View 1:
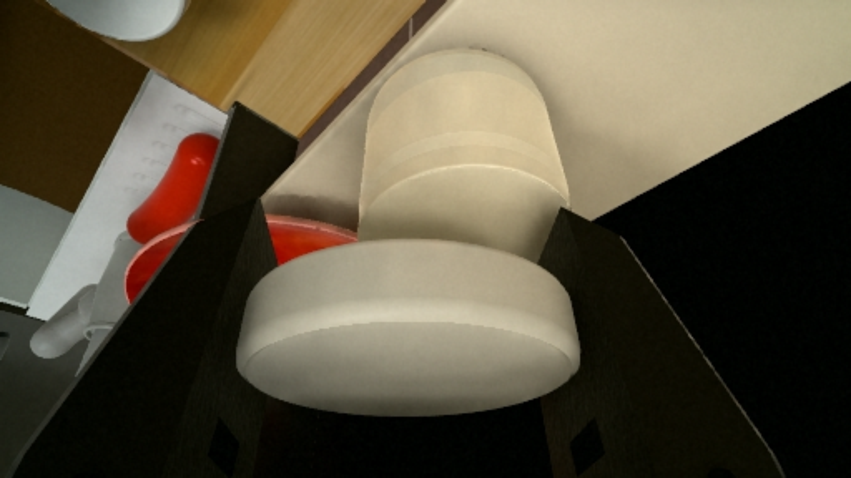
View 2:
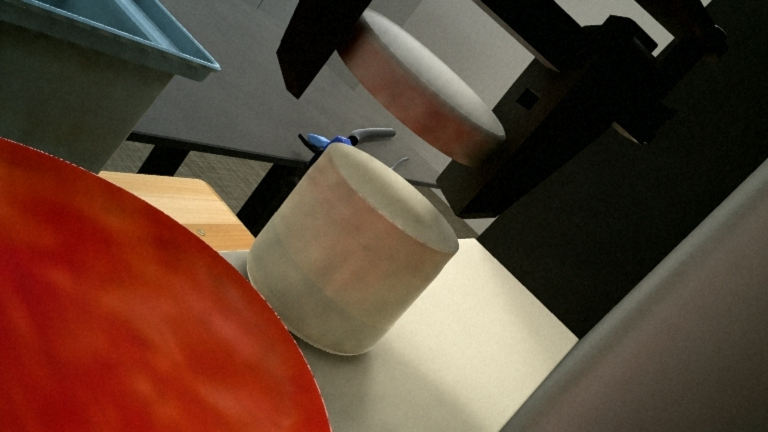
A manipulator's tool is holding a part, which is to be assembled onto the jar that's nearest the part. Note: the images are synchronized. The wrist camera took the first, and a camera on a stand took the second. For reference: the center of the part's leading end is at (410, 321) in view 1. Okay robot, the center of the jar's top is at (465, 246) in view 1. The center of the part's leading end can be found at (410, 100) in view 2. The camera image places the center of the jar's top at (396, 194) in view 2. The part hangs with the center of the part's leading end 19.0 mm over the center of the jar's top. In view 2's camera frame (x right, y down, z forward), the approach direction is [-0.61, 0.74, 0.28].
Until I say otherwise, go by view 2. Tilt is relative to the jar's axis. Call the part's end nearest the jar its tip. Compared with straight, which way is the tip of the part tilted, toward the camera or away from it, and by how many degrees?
Away from the camera, 5°
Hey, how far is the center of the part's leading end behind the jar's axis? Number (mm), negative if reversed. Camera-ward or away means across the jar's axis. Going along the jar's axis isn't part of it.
3.1
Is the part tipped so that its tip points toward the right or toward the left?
Its tip points toward the left.
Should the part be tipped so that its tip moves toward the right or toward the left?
Its tip should move toward the right.
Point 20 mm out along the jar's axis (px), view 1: (473, 348)
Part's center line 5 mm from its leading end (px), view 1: (410, 354)
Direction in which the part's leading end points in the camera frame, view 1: [-0.02, -0.84, 0.54]
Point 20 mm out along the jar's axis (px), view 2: (450, 129)
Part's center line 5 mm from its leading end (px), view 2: (424, 83)
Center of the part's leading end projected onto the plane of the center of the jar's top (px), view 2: (361, 162)
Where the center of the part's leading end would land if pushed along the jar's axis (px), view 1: (411, 222)
